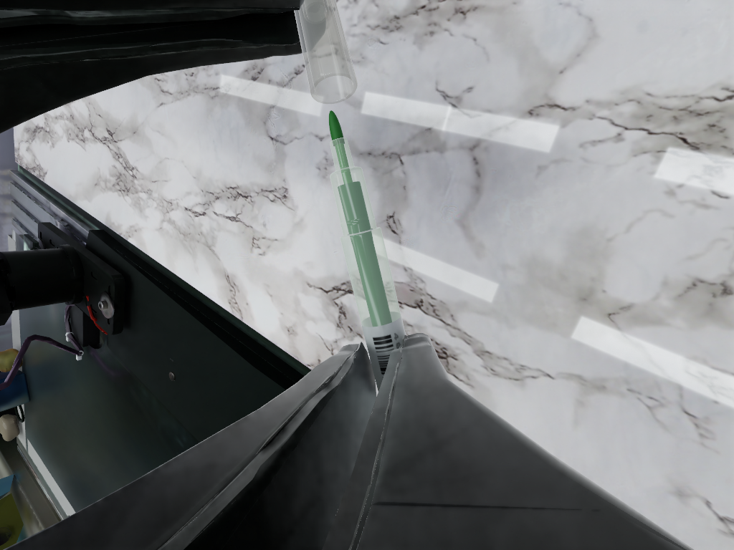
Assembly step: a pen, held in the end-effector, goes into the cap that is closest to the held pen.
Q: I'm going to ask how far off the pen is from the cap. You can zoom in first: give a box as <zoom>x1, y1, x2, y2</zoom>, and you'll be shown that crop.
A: <zoom>250, 30, 420, 200</zoom>
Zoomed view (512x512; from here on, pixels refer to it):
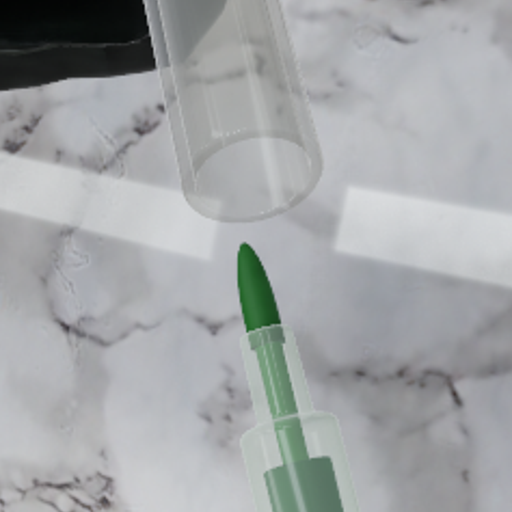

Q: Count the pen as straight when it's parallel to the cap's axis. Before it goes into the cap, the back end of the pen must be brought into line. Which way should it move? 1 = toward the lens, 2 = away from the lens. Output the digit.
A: 1

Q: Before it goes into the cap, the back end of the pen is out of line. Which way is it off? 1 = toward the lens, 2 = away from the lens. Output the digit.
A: 2
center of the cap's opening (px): [253, 179]
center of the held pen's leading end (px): [243, 242]
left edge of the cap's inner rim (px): [196, 193]
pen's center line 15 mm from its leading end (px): [293, 451]
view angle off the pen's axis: 75 degrees
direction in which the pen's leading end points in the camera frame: [-0.23, -0.96, -0.18]
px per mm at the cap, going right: 13.8
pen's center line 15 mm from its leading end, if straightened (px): [289, 437]
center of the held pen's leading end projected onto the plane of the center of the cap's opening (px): [229, 184]
